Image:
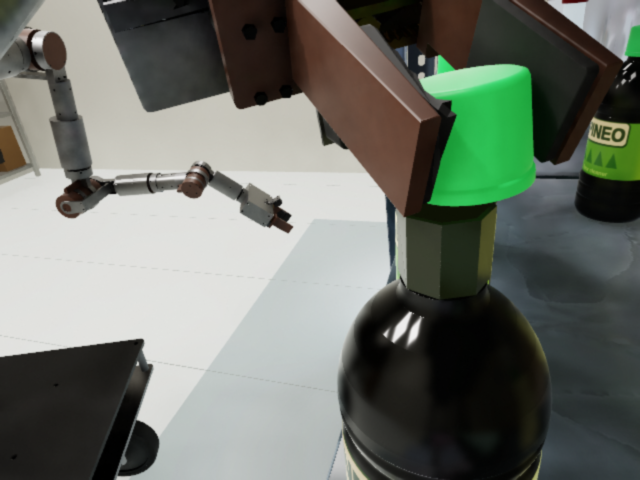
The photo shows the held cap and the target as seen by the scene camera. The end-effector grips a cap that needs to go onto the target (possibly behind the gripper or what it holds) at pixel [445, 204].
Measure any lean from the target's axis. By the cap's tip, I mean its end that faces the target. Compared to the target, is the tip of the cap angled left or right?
Right.
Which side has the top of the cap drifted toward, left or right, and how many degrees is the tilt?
Left, 7°
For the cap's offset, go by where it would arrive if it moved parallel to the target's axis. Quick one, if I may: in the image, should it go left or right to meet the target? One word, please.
left
